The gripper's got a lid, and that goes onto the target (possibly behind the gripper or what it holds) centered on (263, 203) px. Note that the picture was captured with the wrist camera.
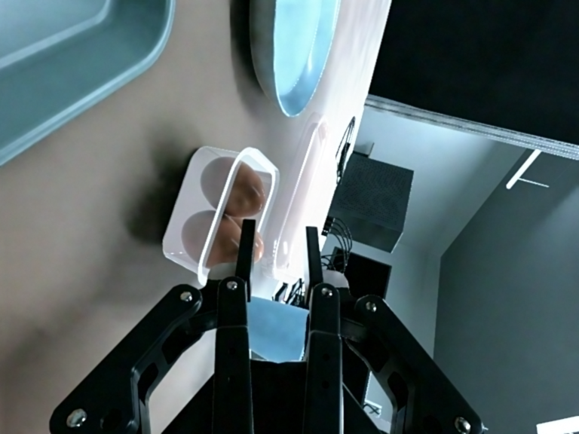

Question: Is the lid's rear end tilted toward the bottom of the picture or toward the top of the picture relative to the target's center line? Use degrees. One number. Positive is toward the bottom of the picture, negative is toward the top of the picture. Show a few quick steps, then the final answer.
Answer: Leading end at (300, 207)
10 mm back along its center line: (315, 211)
If it were straight, that would be at (314, 212)
The difference has a component of 0.8 px toward the top of the picture
At about 1.5 px/mm, that's 0.8 / 1.5 = 0.5 mm
Its rear end leans asin(0.5 / 10) = 3° that way, so its leading end points toward the bottom of the picture
Answer: -3
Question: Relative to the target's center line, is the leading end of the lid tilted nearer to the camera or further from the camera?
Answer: Further
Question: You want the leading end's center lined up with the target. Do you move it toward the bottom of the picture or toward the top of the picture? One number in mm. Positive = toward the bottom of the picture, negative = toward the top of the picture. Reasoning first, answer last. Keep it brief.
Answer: Leading end at (300, 207), target at (263, 203)
Gap along the axis ≈ 29.4 mm
Pushed straight on, it lands at (261, 194)
Its miss has a component of 7.9 px toward the top of the picture
Scale that way ≈ 1.41 px/mm
Offset = 7.9 / 1.41 = 5.6 mm
Answer: 5.6
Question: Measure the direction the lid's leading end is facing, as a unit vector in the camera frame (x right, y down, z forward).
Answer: [-0.93, -0.26, 0.25]
